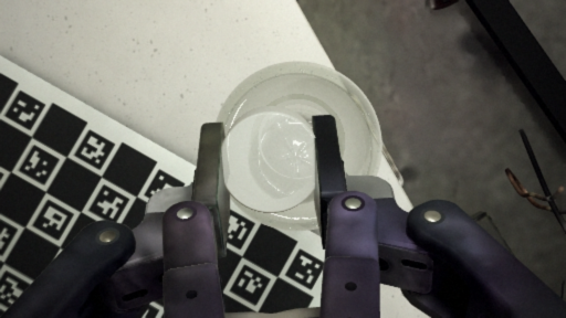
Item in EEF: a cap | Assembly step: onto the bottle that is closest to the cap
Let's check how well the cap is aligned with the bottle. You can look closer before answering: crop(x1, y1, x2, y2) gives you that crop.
crop(90, 10, 370, 290)
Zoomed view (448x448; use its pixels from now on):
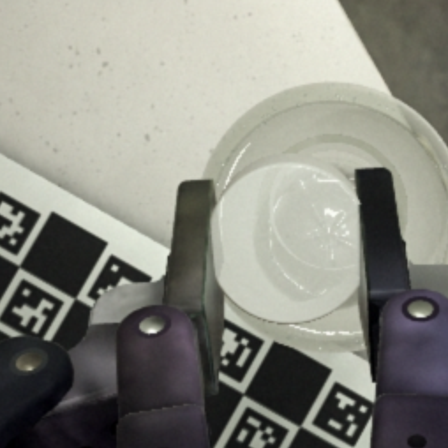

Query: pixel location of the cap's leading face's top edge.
(289, 152)

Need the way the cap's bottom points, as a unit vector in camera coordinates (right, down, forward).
[-0.01, -0.18, 0.98]

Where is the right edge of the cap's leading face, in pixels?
(365, 228)

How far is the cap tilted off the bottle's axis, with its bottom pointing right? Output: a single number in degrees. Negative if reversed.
-1

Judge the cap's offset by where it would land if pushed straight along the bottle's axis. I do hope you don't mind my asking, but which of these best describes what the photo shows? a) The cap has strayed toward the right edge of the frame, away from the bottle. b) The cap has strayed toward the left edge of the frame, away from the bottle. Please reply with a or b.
b

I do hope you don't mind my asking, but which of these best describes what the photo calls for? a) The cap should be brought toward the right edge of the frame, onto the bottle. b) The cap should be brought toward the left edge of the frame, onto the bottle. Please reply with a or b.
a

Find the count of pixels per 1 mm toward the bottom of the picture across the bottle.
4.6

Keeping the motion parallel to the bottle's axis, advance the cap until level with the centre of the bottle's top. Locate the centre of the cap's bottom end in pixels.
(293, 231)

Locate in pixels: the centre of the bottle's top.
(332, 209)

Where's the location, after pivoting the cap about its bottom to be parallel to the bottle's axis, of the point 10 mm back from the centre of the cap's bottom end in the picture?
(287, 227)

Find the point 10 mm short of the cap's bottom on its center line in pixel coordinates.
(289, 237)

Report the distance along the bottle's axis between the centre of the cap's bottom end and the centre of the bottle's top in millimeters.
Unclear when looking along the axis: roughly 4 to 29 mm. A side view would settle it.

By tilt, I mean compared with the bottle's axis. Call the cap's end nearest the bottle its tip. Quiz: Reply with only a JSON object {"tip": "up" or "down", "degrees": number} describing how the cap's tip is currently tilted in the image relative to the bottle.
{"tip": "up", "degrees": 11}

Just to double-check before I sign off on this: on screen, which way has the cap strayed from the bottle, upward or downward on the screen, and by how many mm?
Downward, 5 mm

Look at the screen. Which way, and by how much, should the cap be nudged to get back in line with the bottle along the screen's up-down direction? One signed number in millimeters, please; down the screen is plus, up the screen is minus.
-5 mm
